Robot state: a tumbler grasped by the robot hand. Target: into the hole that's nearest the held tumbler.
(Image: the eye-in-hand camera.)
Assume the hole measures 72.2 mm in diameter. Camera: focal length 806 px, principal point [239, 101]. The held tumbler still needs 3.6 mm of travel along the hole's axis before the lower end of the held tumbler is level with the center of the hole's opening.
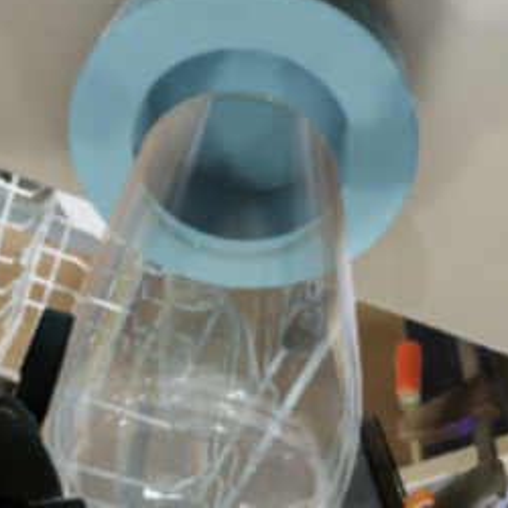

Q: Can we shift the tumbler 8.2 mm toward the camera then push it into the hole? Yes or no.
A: No. Tilt the tumbler's rear end 3° toward the camera, pivoting on its leading end. Then make that move, and push it straight in.
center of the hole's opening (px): [240, 150]
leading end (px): [237, 177]
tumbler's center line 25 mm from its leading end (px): [230, 225]
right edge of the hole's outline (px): [350, 168]
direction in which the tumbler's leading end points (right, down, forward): [0.08, -0.49, 0.87]
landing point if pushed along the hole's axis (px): [238, 171]
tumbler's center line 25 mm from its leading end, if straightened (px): [230, 221]
